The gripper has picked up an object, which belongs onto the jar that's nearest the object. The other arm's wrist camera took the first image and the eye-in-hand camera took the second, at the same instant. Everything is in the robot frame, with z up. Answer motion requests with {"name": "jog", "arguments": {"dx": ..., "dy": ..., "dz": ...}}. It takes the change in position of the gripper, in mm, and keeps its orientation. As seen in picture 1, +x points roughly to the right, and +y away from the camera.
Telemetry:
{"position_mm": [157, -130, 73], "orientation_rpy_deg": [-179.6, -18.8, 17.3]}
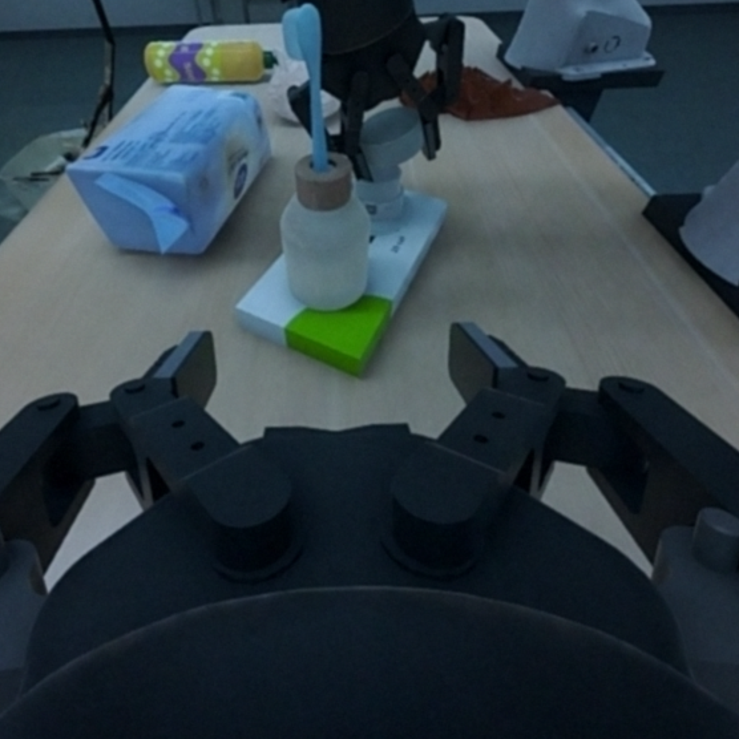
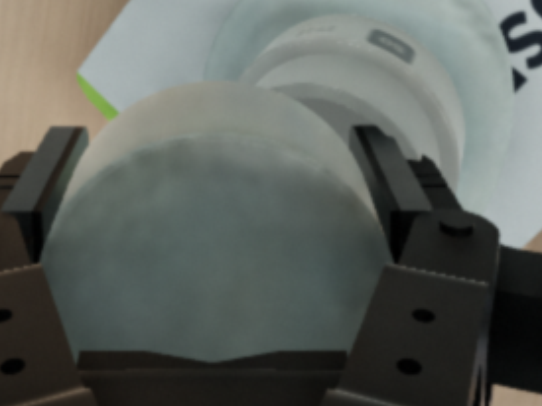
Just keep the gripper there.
{"name": "jog", "arguments": {"dx": 0, "dy": 0, "dz": 0}}
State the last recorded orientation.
[-179.6, -18.8, 17.3]
